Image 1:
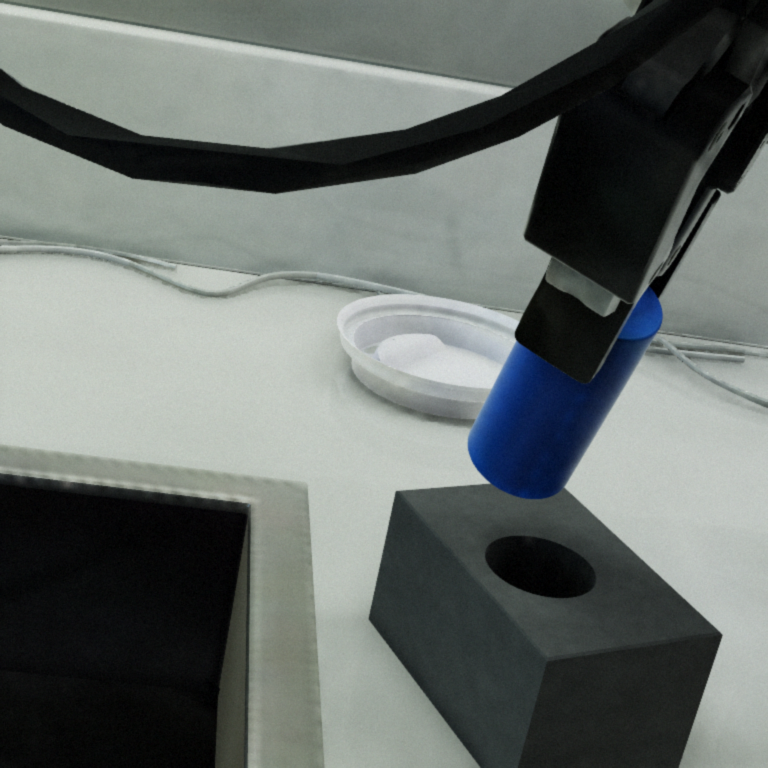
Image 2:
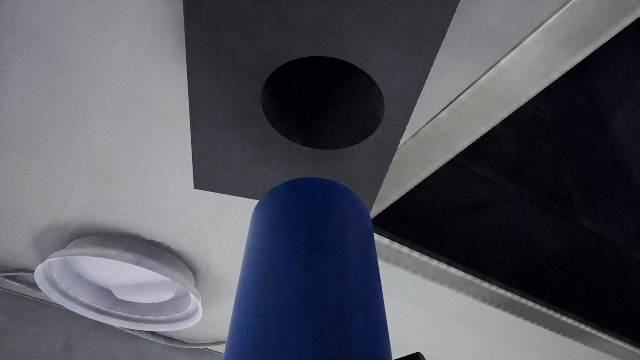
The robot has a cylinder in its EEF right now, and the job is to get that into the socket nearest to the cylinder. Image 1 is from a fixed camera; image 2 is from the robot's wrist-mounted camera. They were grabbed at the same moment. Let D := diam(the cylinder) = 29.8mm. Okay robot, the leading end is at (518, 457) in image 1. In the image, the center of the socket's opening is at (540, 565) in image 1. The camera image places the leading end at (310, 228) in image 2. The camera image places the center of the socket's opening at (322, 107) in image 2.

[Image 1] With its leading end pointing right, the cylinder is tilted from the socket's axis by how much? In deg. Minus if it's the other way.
-11
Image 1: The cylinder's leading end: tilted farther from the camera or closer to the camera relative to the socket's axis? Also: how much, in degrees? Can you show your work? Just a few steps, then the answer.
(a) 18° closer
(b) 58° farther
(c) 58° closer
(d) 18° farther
If it were straight, the cylinder would be seen about 65° from end-on
It's seen about 47° from end-on
Its back end leans 65 - 47 = 18° closer to the camera, so its leading end points farther from the camera
=> d
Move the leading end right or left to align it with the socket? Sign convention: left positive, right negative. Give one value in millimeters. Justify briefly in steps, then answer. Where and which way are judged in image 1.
Leading end at (518, 457), socket at (540, 565)
Gap along the axis ≈ 23.8 mm
Pushed straight in, it lands at (499, 532)
Its miss has a component of 48.2 px left
Scale that way ≈ 3.69 px/mm
Offset = 48.2 / 3.69 = 13.1 mm
=> -13.1
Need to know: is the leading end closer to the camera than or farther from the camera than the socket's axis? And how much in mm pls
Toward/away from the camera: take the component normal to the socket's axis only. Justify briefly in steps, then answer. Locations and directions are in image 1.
Image 1: leading end at (518, 457), socket at (540, 565)
Image 2: leading end at (310, 228), socket at (322, 107)
Let g be the gap along the axis, d the offset away from image 1's camera, and s the offset to the right in image 1
s ≈ -13.1 mm
In image 1 it looks 26.6 mm out along the axis: 0.87 g + 0.49 d + 0.01 s = 26.6
In image 2 it looks 1.5 mm across the axis (right is positive): -0.67 d - 0.75 s = 1.5
Solving: g = 23.7 mm, d = 12.4 mm
=> 12.4 mm farther
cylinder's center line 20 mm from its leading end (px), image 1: (545, 408)
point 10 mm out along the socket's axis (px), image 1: (549, 534)
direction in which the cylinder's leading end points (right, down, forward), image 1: [-0.29, 0.67, 0.68]
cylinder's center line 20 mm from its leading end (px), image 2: (309, 285)
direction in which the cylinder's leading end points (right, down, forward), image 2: [0.00, -0.50, 0.86]
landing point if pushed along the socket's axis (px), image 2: (320, 155)
